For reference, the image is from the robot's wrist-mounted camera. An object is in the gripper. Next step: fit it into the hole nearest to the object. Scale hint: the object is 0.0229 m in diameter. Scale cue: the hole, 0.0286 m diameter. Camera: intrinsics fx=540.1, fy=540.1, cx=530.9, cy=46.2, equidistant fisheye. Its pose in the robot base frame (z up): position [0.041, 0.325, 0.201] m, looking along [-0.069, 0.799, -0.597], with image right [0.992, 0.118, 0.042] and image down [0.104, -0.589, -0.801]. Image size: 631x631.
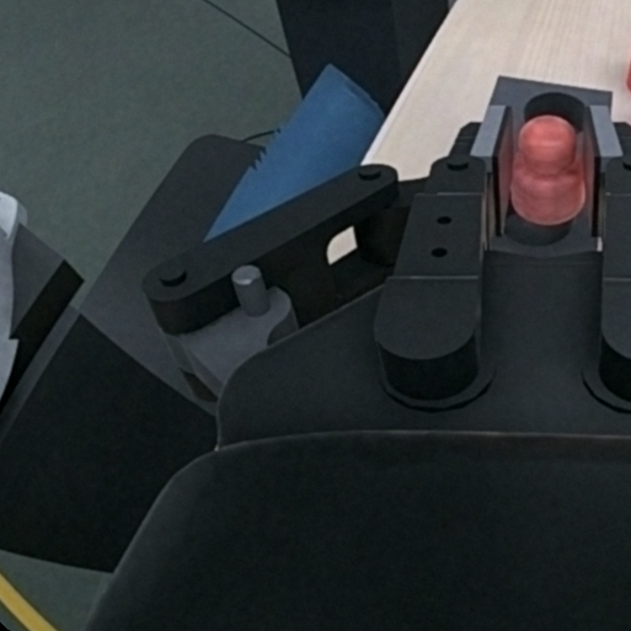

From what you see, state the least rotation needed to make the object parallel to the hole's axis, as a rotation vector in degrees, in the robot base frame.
[4, 4, 0]
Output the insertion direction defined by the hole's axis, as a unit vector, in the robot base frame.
[0.00, 0.00, -1.00]
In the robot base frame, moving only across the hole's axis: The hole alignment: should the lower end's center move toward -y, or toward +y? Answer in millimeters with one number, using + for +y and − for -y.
10
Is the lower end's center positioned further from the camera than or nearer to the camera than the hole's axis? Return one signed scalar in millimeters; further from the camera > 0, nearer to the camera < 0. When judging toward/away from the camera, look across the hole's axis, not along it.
-10
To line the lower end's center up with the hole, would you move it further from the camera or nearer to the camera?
Further
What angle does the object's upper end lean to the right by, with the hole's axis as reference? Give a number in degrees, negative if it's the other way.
-4
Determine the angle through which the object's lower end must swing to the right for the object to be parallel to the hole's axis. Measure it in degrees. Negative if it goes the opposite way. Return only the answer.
-4
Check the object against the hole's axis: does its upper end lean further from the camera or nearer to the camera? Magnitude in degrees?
Further, 4 degrees
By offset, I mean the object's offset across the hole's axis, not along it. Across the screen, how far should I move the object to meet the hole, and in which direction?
3 mm to the left
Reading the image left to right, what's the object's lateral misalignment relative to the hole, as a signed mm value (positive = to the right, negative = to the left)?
+3 mm
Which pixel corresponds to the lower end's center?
(547, 197)
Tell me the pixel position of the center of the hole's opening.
(536, 213)
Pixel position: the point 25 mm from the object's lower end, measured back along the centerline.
(547, 139)
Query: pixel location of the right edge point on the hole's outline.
(575, 216)
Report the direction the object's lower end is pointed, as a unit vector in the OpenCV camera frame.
[0.02, 0.84, 0.54]
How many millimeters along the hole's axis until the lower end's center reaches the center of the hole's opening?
23 mm
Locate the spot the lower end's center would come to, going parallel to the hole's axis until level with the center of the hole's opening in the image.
(543, 237)
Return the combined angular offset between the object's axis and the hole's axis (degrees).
6 degrees
